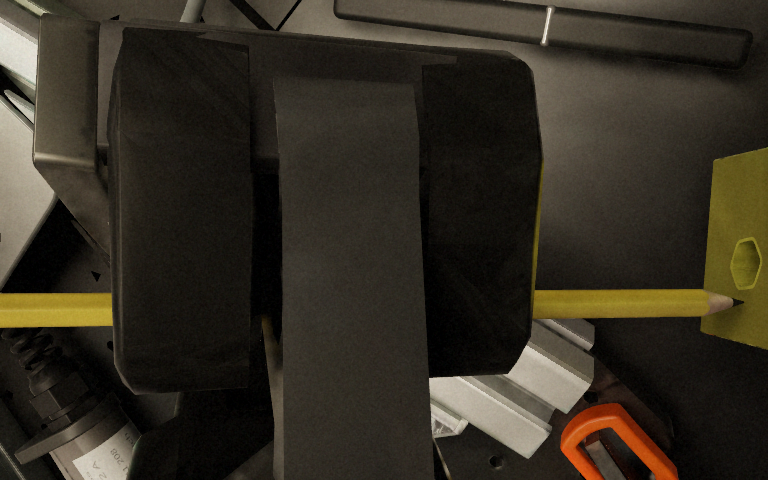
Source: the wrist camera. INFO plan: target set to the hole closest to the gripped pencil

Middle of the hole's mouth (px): (745, 263)
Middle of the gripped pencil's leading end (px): (743, 302)
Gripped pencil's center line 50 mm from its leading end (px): (557, 304)
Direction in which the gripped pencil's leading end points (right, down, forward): [0.98, 0.01, 0.21]
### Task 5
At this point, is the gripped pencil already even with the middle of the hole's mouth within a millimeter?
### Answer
Yes
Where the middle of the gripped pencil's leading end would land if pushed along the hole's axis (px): (744, 302)
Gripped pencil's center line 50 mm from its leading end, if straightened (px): (545, 286)
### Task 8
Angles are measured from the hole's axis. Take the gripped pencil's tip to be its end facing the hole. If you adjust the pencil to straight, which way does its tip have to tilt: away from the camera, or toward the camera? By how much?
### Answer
Toward the camera, 10 degrees
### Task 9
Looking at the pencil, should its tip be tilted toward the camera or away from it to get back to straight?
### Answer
toward
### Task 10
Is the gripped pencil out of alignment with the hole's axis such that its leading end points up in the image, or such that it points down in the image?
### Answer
Up
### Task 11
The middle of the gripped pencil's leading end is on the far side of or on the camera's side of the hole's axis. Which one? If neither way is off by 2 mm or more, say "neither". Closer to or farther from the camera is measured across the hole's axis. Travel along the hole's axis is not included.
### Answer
neither
